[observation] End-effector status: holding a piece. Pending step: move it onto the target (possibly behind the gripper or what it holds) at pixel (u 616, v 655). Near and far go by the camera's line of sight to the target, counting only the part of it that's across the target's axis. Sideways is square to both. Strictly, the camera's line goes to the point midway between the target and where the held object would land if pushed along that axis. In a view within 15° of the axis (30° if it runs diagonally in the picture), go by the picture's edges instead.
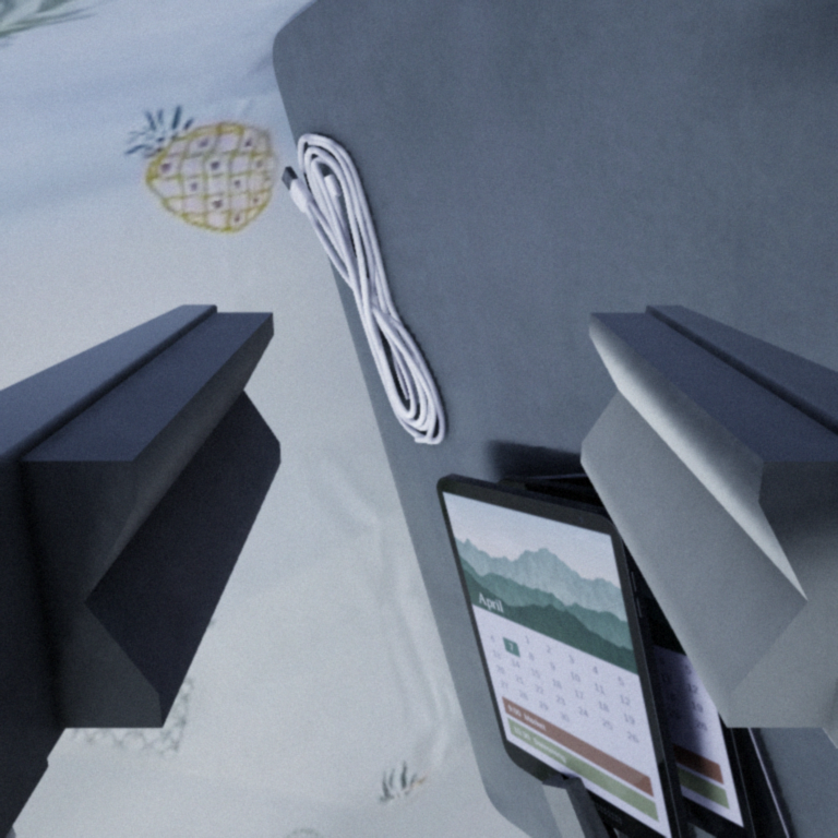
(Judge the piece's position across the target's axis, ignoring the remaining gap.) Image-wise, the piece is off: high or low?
High

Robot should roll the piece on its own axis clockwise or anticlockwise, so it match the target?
anticlockwise

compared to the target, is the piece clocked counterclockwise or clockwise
clockwise

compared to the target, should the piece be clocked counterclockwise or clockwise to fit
counterclockwise
